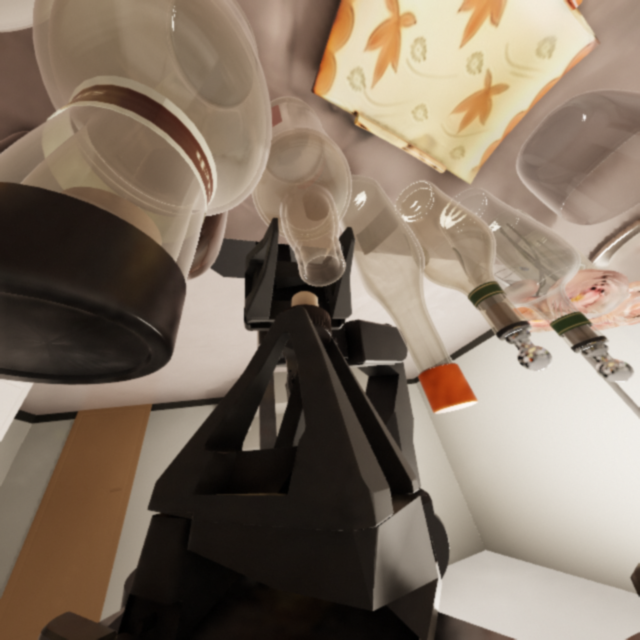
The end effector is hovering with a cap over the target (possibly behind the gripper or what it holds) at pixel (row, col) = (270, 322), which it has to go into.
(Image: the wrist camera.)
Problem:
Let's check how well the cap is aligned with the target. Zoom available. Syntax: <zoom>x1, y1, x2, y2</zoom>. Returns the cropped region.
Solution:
<zoom>240, 210, 390, 360</zoom>
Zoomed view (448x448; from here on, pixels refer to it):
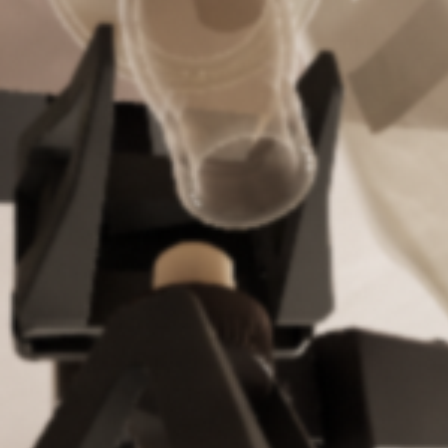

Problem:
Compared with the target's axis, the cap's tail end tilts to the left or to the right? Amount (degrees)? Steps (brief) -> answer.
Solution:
Leading end at [193, 266]
10 mm back along its center line: [194, 306]
If it were straight, that would be at [200, 307]
The difference has a component of 6.5 px to the left
At about 5.29 px/mm, that's 6.5 / 5.29 = 1.2 mm
Its tail end leans asin(1.2 / 10) = 7° that way, so its leading end points to the right
Answer: left, 7°

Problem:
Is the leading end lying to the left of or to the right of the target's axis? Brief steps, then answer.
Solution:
Leading end at [193, 266], target at [247, 180]
Gap along the axis ≈ 19.9 mm
Pushed straight in, it lands at [181, 195]
Its miss has a component of 68.0 px to the left
Scale that way ≈ 4.67 px/mm
Offset = 68.0 / 4.67 = 14.6 mm
Answer: left

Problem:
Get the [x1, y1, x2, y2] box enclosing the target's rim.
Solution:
[194, 137, 300, 218]

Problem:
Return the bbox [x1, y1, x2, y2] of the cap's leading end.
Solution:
[154, 240, 232, 290]

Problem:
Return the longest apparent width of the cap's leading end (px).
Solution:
78 px

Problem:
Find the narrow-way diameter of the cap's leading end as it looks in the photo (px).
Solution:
51 px

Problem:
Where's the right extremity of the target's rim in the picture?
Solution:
[300, 169]

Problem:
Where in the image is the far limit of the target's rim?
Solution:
[253, 216]

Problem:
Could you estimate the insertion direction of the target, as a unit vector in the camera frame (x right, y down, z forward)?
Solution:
[-0.17, -0.82, 0.55]
